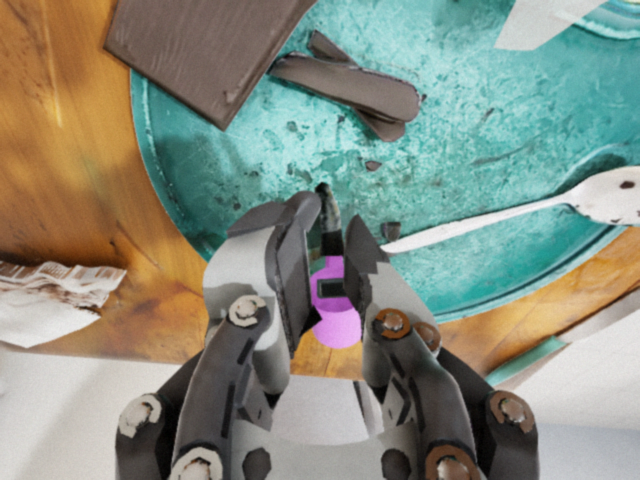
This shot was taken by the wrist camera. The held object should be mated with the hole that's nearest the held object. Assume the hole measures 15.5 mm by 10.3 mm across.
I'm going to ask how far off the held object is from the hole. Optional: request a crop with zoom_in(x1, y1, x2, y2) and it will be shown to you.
zoom_in(240, 140, 460, 360)
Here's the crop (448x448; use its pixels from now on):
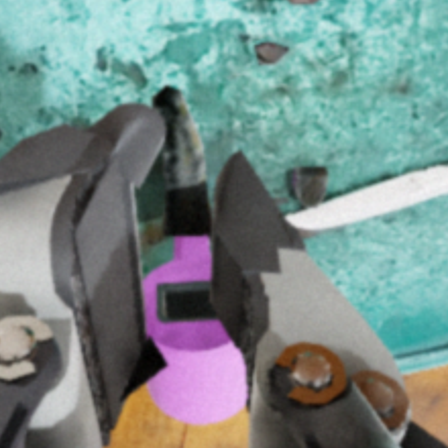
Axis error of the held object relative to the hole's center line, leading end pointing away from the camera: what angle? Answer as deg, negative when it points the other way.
12
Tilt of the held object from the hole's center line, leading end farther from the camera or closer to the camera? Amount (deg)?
farther, 12°
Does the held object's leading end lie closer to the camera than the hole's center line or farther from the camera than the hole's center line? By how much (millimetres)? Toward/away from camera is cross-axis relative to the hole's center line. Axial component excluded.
closer, 3.5 mm
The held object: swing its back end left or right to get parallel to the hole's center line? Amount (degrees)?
right, 1°
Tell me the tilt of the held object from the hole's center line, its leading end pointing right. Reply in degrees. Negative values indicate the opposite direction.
1
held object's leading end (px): [187, 228]
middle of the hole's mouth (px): [195, 300]
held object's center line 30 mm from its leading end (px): [175, 131]
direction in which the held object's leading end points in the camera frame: [0.10, 0.59, 0.80]
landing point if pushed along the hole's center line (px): [194, 312]
